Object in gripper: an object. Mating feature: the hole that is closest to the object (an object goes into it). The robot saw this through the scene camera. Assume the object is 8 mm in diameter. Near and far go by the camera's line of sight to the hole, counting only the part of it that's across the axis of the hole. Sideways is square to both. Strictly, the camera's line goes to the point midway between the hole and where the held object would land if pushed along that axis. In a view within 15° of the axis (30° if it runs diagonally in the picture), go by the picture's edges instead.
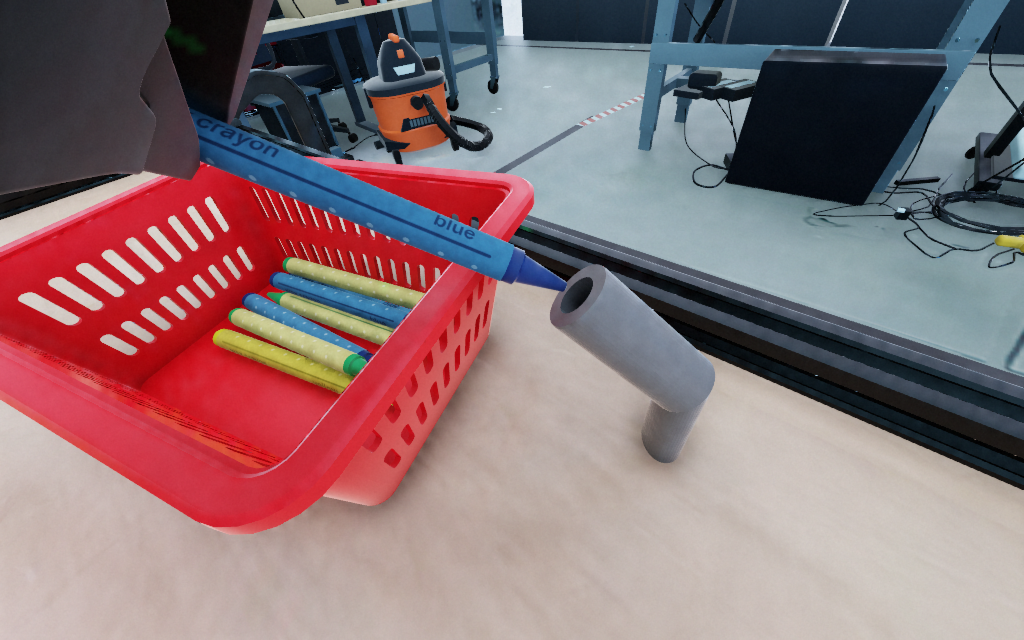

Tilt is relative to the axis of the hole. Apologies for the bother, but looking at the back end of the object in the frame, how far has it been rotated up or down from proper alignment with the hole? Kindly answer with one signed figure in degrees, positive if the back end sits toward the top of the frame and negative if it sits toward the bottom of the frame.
-16°
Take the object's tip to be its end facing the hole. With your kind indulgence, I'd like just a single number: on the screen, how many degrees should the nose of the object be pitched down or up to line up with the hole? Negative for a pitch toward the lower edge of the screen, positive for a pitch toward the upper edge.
-16°
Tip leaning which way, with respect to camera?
Toward the camera.
